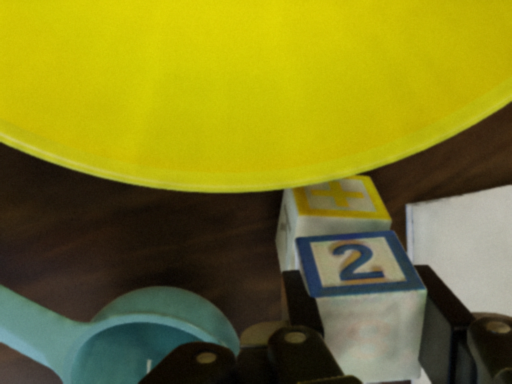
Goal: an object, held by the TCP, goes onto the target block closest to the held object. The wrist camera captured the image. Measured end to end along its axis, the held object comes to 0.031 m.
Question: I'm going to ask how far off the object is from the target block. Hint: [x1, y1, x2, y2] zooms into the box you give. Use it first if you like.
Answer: [220, 134, 470, 384]
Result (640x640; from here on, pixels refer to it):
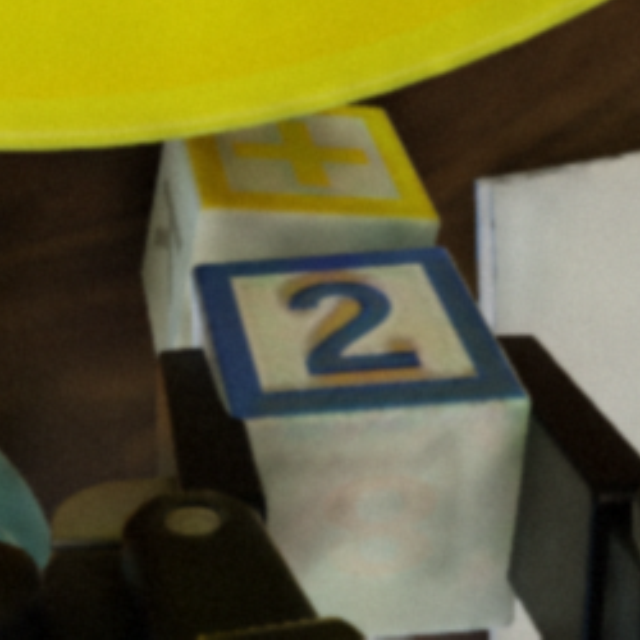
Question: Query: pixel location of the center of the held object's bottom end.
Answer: (317, 360)
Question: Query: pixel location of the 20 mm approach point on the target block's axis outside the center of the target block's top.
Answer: (336, 424)
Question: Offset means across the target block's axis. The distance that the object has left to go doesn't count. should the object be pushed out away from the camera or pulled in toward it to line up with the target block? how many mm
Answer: pulled in toward the camera, 2.3 mm
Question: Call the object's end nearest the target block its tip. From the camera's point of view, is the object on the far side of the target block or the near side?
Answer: The far side
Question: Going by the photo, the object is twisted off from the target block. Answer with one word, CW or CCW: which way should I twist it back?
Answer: CW
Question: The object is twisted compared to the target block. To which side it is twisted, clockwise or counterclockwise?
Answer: Counterclockwise
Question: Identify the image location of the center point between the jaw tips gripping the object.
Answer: (339, 421)
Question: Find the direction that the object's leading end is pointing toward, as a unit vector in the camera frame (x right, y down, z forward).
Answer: [-0.05, -0.44, 0.90]
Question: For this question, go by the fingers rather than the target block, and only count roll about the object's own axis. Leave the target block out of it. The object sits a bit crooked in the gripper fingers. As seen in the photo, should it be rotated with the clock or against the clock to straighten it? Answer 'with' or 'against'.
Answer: with
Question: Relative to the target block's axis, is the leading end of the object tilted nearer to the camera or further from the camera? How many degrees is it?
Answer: Further, 5°
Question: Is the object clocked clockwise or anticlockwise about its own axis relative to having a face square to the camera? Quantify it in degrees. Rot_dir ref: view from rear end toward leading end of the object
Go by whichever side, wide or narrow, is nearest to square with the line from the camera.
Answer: Clockwise, 15°
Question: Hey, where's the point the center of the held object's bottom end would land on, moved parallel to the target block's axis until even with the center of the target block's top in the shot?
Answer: (307, 327)
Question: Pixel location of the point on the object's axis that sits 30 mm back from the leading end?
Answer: (373, 528)
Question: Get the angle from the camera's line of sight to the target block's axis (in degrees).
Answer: 39°
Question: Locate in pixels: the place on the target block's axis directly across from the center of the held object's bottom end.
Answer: (310, 347)
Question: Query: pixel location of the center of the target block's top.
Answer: (299, 314)
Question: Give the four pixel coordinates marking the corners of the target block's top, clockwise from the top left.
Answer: (198, 206), (445, 219), (390, 412), (162, 404)
